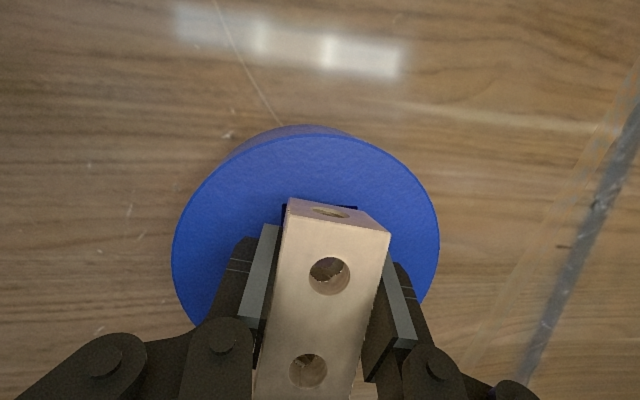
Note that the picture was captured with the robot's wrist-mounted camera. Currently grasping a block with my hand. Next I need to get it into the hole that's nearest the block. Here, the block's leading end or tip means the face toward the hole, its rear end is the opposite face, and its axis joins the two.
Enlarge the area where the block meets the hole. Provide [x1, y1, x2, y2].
[200, 60, 480, 340]
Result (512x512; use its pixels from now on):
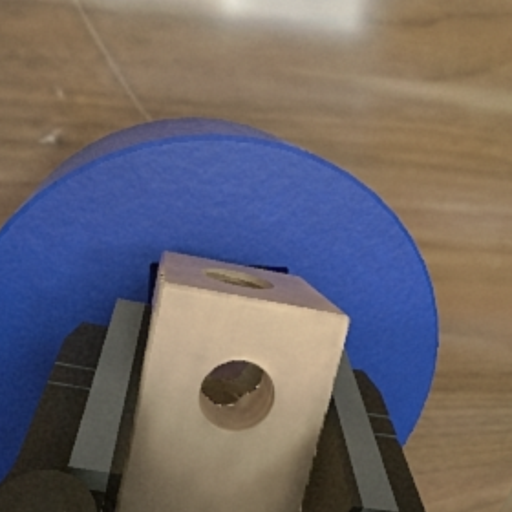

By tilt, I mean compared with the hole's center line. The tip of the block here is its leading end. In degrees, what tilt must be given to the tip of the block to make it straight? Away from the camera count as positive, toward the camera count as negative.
-10.4°

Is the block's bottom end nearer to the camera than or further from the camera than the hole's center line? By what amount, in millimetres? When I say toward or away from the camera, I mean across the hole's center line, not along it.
nearer, 7.4 mm

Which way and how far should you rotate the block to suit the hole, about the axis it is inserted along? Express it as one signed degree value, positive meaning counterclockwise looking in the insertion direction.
+8.1°

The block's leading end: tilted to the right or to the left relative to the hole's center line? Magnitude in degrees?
right, 0.7°
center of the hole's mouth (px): (209, 384)
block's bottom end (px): (203, 400)
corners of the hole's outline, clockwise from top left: (149, 262), (288, 266), (258, 483), (138, 488)
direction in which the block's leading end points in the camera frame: [-0.10, -0.17, 0.98]
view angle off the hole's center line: 34.4°
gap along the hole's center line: 16.3 mm
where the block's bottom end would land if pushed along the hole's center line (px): (195, 360)
